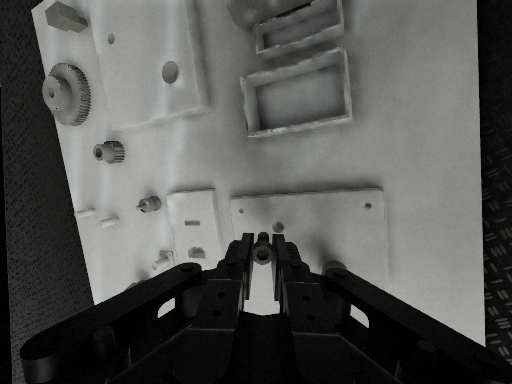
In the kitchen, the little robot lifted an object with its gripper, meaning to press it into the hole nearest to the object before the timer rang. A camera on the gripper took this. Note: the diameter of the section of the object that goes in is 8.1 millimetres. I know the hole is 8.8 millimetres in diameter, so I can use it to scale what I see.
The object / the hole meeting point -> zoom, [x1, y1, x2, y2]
[210, 200, 310, 300]
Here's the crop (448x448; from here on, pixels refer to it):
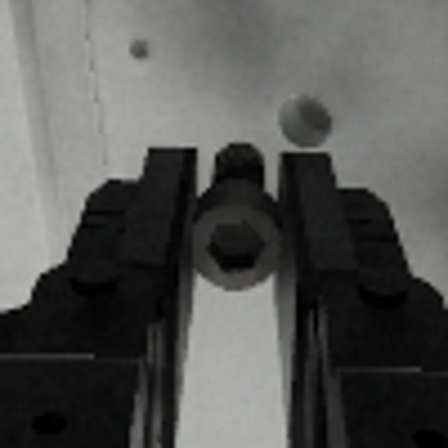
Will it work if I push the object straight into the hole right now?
Not yet. Swing the object's tail end 22° left, pivoting on its leading end. Move the object 6 mm right and 4 mm toward the top of the picture. Then push it straight in.
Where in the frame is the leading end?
[239, 166]
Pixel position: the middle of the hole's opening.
[304, 121]
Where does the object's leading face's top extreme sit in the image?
[239, 141]
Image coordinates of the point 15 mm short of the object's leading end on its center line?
[237, 205]
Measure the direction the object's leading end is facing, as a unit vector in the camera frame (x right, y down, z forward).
[0.05, -0.20, 0.98]
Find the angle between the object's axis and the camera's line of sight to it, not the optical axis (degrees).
22°
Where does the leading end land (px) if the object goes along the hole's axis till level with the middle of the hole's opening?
[269, 141]
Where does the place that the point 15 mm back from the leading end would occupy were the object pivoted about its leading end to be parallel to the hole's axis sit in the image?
[198, 199]
